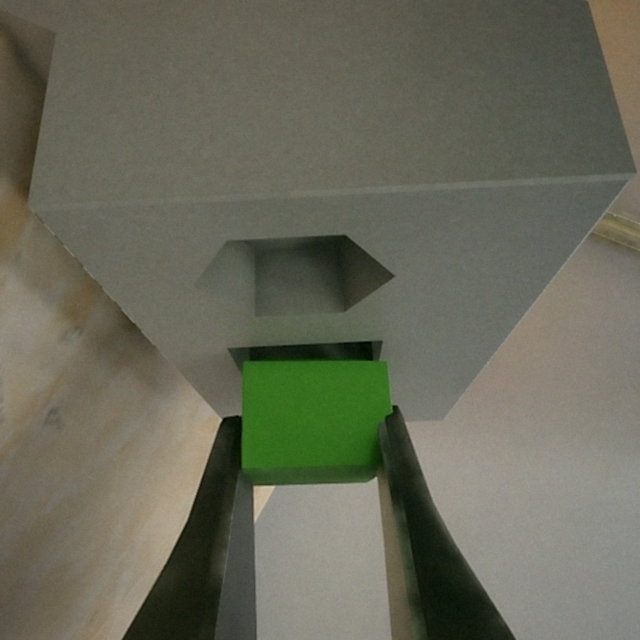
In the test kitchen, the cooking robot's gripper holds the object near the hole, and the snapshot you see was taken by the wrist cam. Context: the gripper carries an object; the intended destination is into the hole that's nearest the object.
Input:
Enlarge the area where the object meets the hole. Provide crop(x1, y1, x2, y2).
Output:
crop(170, 220, 460, 510)
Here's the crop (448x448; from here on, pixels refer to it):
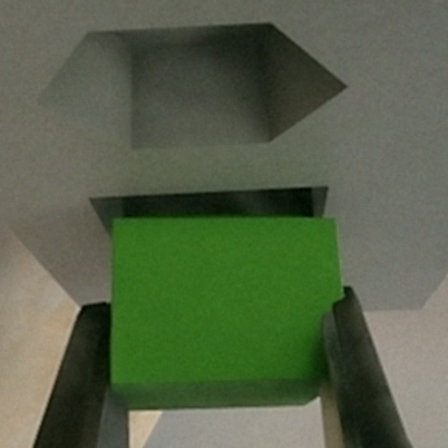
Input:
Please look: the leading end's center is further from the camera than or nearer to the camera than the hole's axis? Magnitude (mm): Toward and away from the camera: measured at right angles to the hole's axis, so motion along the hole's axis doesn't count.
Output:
further, 1.6 mm
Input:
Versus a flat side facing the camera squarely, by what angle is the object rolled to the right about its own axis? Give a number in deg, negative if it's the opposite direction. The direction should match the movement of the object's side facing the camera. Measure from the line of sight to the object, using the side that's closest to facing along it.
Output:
6
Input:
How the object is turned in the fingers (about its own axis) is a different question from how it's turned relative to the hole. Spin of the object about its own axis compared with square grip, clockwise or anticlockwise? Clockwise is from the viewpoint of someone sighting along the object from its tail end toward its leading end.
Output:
clockwise
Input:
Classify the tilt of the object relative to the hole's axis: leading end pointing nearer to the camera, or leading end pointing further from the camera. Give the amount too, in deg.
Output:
further, 1 degree
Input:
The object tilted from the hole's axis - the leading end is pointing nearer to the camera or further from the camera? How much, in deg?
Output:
further, 1 degree
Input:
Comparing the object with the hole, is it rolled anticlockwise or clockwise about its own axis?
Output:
clockwise
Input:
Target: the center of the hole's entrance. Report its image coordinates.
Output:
(214, 227)
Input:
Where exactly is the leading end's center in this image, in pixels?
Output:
(214, 240)
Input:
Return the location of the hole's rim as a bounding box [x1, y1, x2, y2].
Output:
[87, 185, 329, 260]
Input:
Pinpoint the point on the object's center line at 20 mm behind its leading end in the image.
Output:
(219, 370)
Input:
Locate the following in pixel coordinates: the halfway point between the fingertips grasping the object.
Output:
(224, 345)
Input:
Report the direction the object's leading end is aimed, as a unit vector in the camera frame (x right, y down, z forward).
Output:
[-0.04, -0.93, 0.38]
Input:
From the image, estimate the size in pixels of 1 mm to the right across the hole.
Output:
6.5
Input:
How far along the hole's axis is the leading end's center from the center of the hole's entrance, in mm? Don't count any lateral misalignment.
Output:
1.6 mm
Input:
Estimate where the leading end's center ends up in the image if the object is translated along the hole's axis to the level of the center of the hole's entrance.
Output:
(214, 230)
